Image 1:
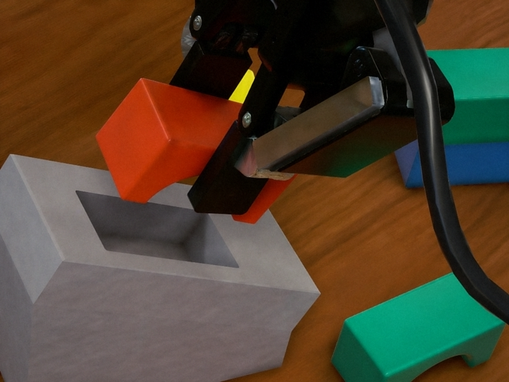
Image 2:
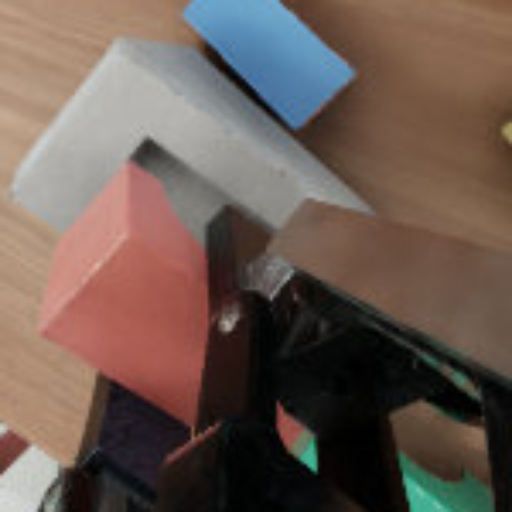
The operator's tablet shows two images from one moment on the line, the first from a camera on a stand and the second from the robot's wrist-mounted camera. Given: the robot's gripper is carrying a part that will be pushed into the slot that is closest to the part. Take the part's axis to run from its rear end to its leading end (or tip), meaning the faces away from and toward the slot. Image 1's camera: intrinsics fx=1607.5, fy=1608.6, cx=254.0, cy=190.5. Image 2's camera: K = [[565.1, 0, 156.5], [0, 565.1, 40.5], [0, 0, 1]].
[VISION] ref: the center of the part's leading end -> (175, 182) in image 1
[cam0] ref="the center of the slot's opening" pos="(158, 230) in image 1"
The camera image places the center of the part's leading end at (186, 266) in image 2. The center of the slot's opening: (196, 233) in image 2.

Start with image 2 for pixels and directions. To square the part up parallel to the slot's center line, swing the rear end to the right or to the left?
Right
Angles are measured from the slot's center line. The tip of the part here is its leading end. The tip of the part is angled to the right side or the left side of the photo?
It is angled to the right side.
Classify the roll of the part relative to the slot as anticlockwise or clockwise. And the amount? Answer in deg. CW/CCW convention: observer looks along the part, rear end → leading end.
1° clockwise
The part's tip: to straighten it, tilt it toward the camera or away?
Away, by 4°.
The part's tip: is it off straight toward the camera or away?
Toward, by 4°.
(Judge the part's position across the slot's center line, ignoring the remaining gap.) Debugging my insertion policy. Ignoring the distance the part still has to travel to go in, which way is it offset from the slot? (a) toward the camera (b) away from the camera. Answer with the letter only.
a
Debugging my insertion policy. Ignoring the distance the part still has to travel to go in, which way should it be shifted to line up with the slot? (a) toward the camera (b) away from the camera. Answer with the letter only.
b
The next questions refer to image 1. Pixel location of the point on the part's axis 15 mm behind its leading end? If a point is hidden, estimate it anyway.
(200, 153)
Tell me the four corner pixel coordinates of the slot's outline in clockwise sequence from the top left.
(74, 189), (207, 211), (240, 268), (105, 250)
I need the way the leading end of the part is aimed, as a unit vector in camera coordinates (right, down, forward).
[-0.58, 0.65, 0.49]
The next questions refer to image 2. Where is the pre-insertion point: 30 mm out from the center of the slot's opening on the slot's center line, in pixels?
(215, 298)
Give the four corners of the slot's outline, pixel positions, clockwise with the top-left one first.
(146, 135), (306, 250), (243, 324), (81, 216)
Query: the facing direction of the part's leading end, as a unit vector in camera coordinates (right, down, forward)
[-0.04, -0.26, 0.96]
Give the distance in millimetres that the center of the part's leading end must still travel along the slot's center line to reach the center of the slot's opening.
22.6 mm
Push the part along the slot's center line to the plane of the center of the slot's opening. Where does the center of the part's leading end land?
(176, 221)
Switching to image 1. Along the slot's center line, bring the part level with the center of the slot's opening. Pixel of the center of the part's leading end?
(143, 228)
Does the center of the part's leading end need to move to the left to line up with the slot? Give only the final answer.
No
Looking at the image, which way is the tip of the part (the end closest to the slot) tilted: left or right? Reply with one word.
left
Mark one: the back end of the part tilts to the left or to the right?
right
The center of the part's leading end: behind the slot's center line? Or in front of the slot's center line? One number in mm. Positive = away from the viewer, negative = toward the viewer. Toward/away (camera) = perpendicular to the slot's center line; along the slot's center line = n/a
-5.5
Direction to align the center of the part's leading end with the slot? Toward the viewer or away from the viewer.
Away
